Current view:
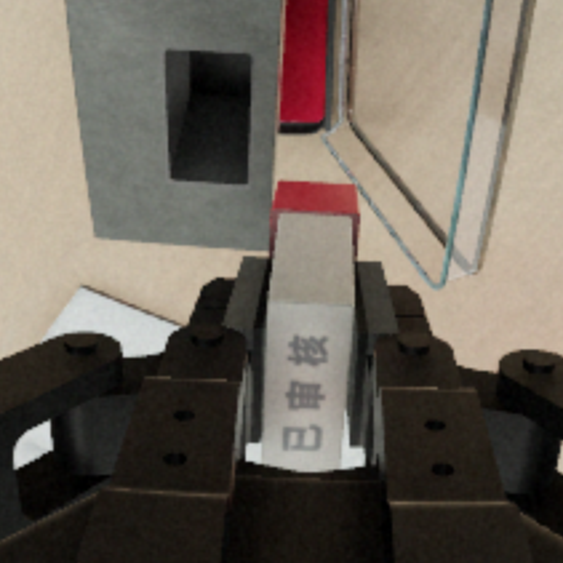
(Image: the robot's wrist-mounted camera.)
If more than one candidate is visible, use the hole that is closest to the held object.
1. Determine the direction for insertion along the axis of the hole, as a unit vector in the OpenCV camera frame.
[0.03, -0.58, 0.82]

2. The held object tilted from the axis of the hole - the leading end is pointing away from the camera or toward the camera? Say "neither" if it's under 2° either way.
Away

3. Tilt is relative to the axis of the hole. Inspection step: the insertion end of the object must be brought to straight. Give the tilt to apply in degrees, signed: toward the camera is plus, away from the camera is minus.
24.7°

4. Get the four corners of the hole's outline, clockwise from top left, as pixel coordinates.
[163, 48], [252, 54], [248, 185], [169, 179]

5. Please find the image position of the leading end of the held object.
[312, 256]

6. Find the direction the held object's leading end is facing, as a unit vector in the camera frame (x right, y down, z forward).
[0.04, -0.18, 0.98]

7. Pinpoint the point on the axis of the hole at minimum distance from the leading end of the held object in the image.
[198, 169]

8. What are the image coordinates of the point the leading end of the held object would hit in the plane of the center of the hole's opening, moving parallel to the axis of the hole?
[313, 205]

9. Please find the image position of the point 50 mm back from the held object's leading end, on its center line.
[307, 355]

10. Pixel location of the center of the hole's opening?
[208, 121]

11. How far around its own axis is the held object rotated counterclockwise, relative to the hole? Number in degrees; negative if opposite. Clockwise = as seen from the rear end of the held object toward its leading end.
+1.2

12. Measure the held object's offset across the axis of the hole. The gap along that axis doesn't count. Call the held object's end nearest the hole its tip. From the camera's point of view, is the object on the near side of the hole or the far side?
The far side.

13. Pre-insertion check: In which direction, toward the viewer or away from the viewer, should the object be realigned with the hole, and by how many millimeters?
Toward the viewer, 23.3 mm

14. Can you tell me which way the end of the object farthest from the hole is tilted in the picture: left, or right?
Left

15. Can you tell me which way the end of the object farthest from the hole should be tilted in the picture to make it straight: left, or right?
Right
